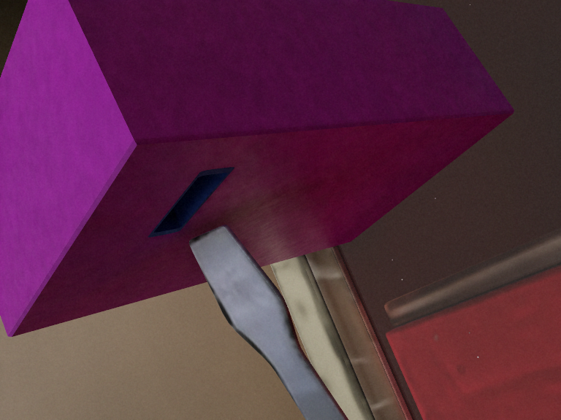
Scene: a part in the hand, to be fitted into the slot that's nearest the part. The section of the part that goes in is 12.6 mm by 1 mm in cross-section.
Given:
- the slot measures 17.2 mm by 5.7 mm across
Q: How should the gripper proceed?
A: Swing the part's rear end 7° left and 16° to the near side, pivoting on its leading end. Roll it 6° counterclockwise, as seen from its rear end. Move the part 10.0 mm to the near side. Then push it straight in.
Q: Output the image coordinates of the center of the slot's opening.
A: (189, 203)
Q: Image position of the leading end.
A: (204, 230)
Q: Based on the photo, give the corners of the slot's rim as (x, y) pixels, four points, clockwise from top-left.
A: (199, 176), (228, 172), (180, 227), (152, 233)
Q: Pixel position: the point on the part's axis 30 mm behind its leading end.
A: (298, 374)
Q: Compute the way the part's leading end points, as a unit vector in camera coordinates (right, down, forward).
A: [-0.55, -0.84, 0.00]
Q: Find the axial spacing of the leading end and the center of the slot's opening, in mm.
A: 1.8 mm
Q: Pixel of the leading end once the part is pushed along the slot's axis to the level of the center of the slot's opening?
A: (199, 221)
